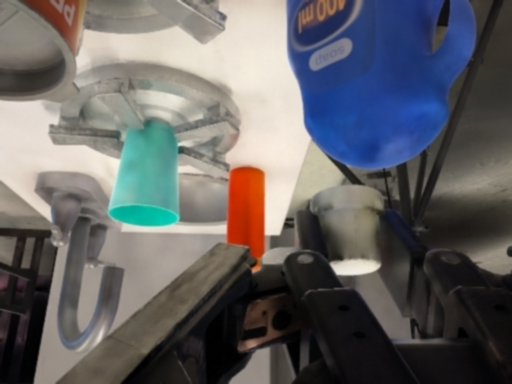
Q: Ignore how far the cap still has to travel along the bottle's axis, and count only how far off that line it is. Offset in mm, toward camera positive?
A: 5.9 mm
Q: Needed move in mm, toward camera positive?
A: -5.9 mm
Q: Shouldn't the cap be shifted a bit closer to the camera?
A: No
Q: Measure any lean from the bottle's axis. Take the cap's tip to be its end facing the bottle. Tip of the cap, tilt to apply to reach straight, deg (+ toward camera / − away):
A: 4°
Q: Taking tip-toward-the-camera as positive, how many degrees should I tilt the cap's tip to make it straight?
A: 4 degrees
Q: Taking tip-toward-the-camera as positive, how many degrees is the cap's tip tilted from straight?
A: -4 degrees
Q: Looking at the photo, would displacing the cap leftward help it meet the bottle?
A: No
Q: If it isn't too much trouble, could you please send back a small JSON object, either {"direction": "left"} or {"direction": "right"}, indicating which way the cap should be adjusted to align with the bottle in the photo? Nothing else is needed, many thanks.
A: {"direction": "right"}
